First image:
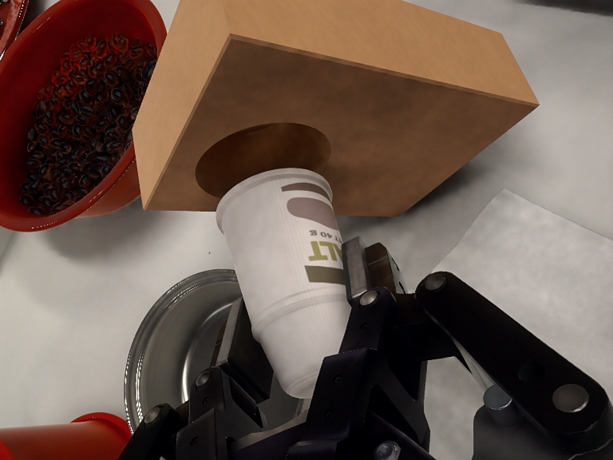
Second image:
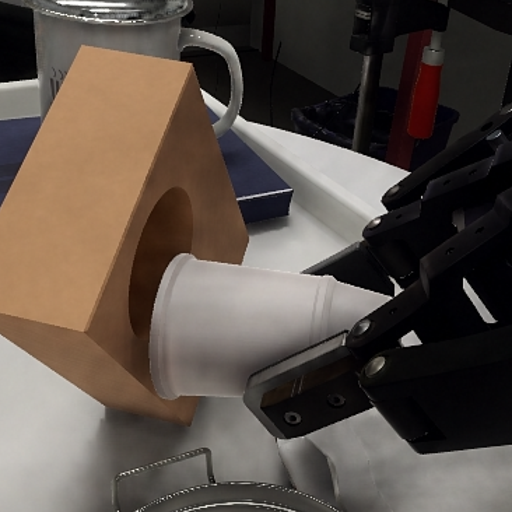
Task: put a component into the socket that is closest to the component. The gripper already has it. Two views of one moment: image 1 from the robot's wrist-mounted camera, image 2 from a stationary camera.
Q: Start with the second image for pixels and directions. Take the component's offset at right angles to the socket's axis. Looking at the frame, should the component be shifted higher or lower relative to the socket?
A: Higher
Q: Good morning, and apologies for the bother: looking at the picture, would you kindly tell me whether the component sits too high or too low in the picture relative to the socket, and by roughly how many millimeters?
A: Too low, by 18.3 mm
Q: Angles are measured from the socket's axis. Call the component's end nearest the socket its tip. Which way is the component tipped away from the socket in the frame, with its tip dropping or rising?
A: dropping
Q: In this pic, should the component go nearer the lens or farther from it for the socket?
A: Nearer
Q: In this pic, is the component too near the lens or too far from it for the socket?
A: Too far
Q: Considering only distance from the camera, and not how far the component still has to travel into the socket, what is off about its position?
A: It is too far from the camera
